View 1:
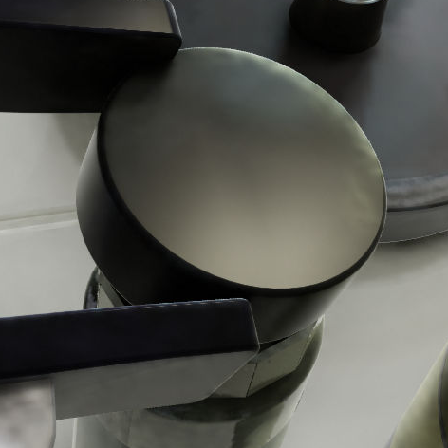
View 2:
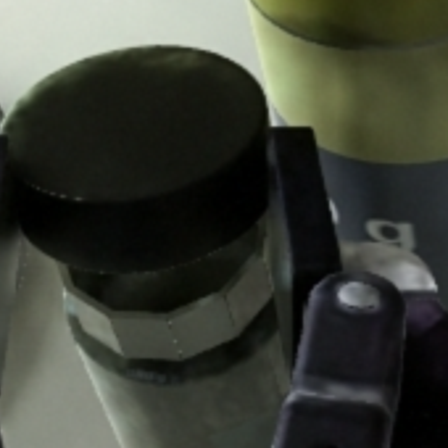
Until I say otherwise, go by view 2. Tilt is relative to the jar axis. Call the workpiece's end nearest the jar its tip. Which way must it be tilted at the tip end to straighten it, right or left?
right
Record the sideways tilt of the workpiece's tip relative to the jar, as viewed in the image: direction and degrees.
Left, 5°
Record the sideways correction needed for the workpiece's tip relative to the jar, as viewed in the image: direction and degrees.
Right, 5°
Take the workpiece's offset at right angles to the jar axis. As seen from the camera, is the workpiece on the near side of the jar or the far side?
near
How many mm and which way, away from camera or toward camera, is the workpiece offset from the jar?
2 mm toward the camera.
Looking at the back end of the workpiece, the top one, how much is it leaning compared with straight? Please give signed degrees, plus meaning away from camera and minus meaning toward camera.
+9°
